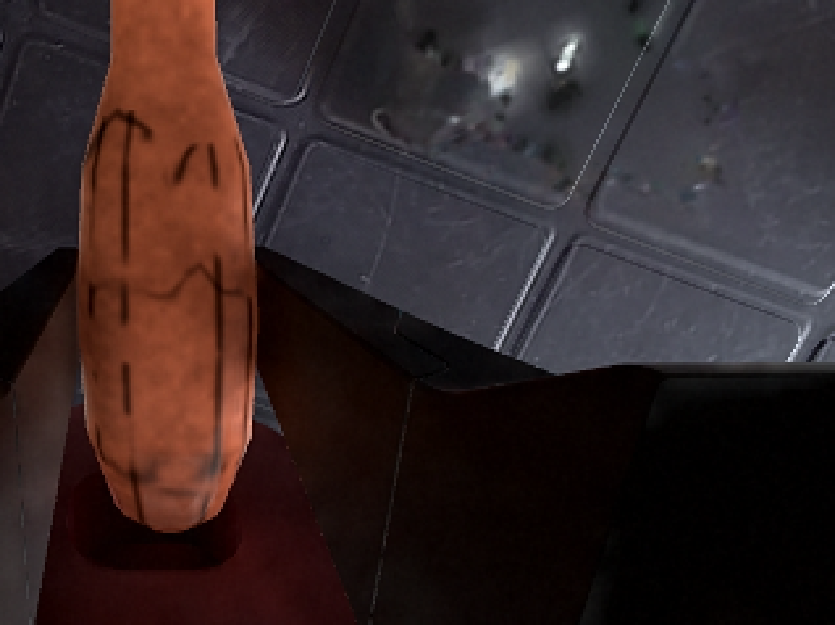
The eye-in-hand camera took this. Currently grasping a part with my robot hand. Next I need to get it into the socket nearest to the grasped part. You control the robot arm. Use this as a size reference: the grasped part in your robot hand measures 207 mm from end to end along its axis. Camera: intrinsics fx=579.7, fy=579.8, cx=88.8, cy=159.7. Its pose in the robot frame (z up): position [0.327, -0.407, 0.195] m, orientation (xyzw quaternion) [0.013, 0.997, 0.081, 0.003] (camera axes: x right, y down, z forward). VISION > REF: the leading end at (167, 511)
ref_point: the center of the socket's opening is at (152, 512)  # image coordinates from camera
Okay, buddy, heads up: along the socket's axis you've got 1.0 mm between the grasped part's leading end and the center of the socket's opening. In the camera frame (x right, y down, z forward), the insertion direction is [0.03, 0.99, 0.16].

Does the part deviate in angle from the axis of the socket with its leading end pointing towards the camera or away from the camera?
towards
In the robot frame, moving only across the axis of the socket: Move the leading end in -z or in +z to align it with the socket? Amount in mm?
0.9 mm -z
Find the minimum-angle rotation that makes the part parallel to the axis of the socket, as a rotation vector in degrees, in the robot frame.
[-3, 0, 0]
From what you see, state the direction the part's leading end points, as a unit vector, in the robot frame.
[0.00, 1.00, 0.05]
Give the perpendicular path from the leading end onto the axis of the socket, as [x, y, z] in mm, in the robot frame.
[2.7, 0.0, -0.9]
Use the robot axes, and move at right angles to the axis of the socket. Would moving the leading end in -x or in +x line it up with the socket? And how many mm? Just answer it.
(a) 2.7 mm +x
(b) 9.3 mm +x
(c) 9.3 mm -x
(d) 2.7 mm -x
a
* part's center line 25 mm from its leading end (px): (166, 383)
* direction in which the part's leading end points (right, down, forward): [0.02, 0.99, 0.11]
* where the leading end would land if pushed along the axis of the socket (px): (167, 516)
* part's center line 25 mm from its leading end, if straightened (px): (166, 387)
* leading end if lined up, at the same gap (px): (152, 508)
